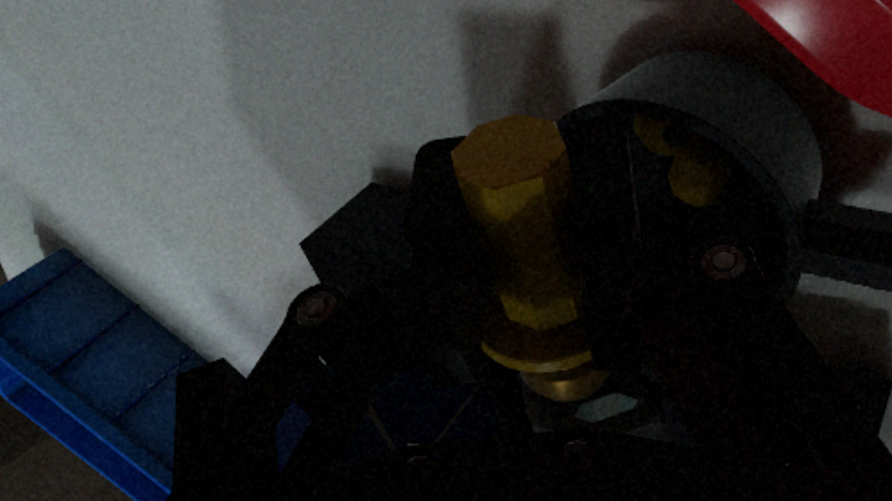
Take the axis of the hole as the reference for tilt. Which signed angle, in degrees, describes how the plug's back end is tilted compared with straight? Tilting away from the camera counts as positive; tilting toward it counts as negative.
-6°
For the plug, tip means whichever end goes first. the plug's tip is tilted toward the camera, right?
no
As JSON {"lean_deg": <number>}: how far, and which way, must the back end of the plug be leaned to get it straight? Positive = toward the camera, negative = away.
{"lean_deg": -6}
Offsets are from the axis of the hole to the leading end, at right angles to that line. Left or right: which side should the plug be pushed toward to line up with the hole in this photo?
right
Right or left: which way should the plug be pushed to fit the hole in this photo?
It should be pushed to the right.
